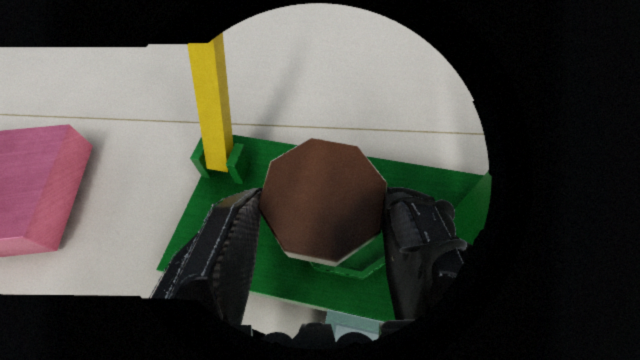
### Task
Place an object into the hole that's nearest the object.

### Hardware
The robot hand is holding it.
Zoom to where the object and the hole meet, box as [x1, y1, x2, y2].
[200, 50, 470, 320]
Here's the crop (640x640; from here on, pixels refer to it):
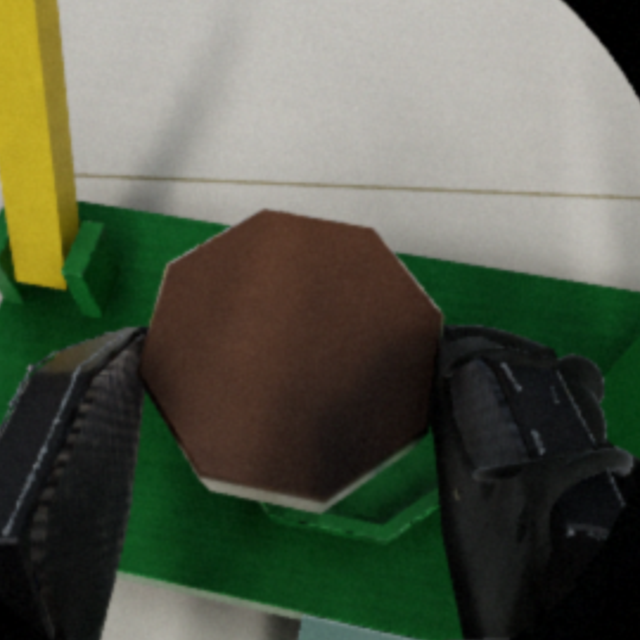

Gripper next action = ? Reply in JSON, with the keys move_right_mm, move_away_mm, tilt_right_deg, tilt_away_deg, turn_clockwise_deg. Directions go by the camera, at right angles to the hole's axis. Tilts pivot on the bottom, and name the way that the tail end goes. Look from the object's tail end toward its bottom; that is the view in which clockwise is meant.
{"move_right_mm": 11.5, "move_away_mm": 7.4, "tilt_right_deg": -1, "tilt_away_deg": 10, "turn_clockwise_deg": 0}

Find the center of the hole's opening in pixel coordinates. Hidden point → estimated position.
[350, 399]

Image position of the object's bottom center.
[291, 374]

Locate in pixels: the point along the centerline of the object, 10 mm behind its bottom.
[291, 357]

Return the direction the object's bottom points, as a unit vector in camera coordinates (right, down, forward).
[0.01, 0.35, 0.94]

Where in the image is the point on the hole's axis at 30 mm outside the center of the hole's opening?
[362, 329]

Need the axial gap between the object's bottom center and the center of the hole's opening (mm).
25.4

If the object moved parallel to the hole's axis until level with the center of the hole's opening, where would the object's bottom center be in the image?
[292, 427]

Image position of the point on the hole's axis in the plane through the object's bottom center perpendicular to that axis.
[360, 342]
